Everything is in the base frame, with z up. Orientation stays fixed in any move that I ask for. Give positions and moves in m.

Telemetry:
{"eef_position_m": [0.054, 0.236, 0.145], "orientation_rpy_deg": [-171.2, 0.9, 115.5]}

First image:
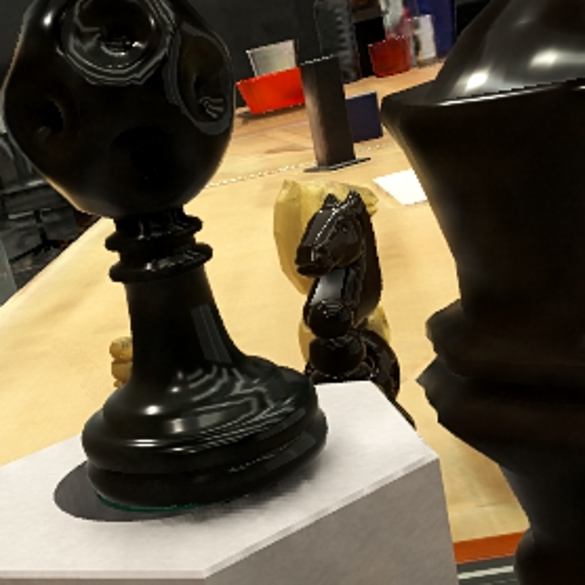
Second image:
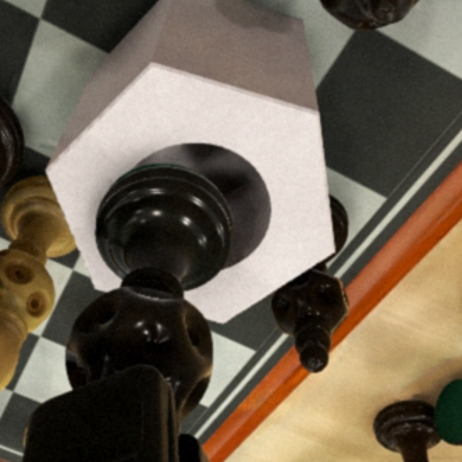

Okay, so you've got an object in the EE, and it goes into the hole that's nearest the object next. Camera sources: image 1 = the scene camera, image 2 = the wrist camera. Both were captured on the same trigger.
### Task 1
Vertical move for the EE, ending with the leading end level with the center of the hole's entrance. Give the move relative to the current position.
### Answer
[0.000, 0.000, -0.002]
